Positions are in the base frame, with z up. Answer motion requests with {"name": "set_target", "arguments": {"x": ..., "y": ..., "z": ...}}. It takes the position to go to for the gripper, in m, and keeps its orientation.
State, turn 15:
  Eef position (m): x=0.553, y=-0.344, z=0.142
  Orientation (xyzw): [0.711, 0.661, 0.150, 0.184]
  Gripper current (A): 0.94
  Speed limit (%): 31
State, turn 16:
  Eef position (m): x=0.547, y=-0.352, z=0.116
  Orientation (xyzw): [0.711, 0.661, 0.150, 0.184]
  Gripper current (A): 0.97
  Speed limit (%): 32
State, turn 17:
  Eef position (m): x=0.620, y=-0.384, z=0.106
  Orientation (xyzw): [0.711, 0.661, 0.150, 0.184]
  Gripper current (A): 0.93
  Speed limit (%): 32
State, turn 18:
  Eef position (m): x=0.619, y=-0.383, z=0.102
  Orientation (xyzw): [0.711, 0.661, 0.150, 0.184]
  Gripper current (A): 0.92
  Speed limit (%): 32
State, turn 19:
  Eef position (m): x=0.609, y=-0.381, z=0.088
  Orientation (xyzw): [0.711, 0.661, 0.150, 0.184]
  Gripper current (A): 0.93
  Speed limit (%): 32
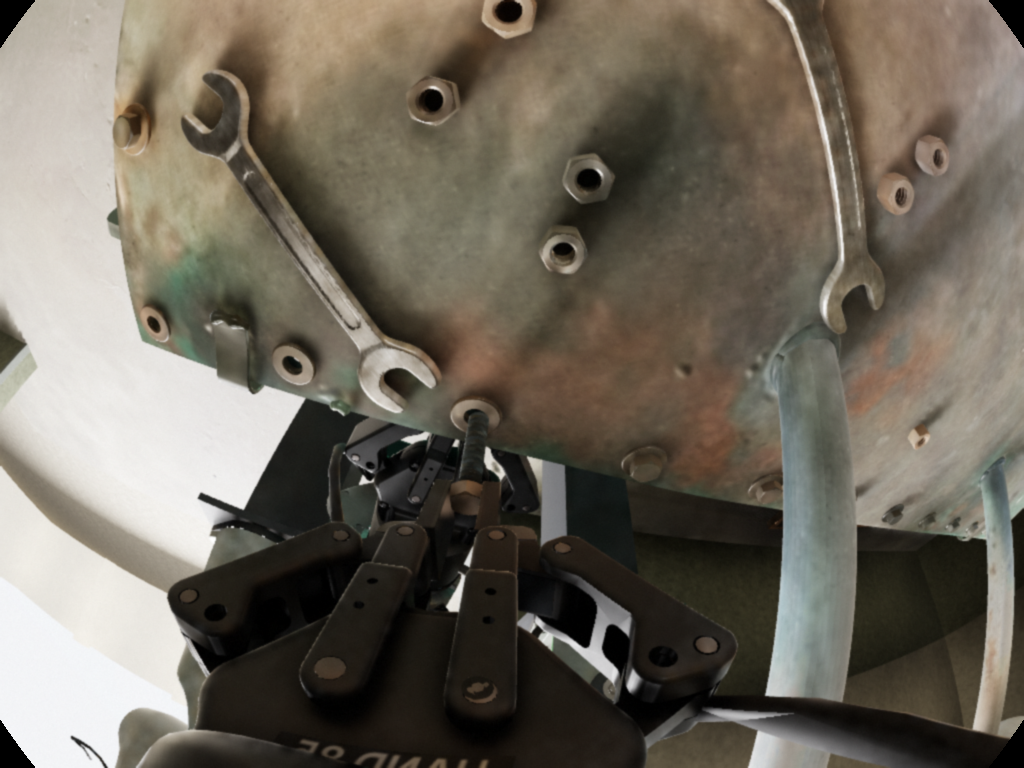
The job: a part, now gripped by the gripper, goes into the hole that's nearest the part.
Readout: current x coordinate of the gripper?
0.609 m

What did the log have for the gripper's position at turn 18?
x=0.619, y=-0.383, z=0.102
